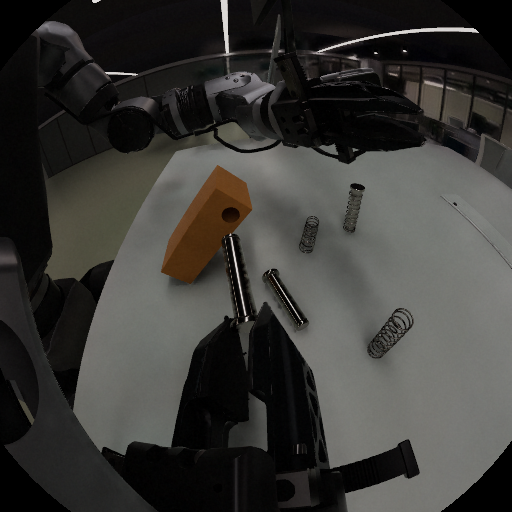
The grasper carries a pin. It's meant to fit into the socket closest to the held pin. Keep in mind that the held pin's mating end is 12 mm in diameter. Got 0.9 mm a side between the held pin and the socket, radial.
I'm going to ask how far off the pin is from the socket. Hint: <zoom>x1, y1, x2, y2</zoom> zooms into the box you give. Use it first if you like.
<zoom>140, 160, 280, 300</zoom>
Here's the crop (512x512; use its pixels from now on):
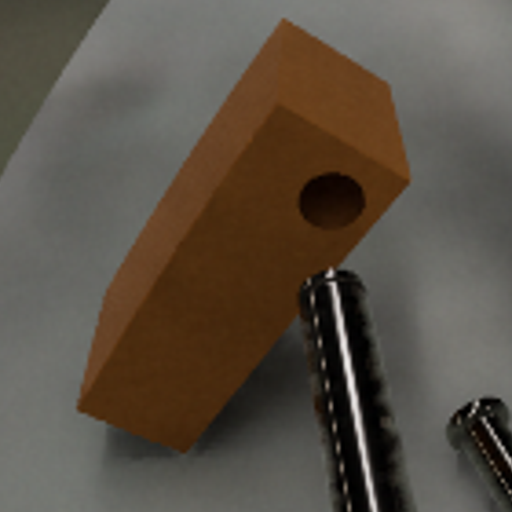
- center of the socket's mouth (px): [331, 201]
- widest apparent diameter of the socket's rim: 67 px
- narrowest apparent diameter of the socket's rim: 56 px
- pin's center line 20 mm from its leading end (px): [349, 384]
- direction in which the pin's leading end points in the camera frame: [-0.21, -0.78, 0.59]
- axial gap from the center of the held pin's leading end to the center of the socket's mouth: 3.19 cm
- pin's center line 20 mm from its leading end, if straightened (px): [337, 372]
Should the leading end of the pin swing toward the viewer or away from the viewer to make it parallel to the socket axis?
away
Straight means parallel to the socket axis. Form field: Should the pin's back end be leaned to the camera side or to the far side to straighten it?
The back end should be leaned 9.2° to the camera side.
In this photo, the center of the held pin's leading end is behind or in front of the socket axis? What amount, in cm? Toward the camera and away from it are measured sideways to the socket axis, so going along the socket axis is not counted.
0.20 cm in front
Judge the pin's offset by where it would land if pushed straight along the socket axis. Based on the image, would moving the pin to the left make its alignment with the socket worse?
Yes
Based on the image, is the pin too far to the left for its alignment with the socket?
Yes
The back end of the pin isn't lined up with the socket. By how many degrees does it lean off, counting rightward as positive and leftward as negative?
+4.9°
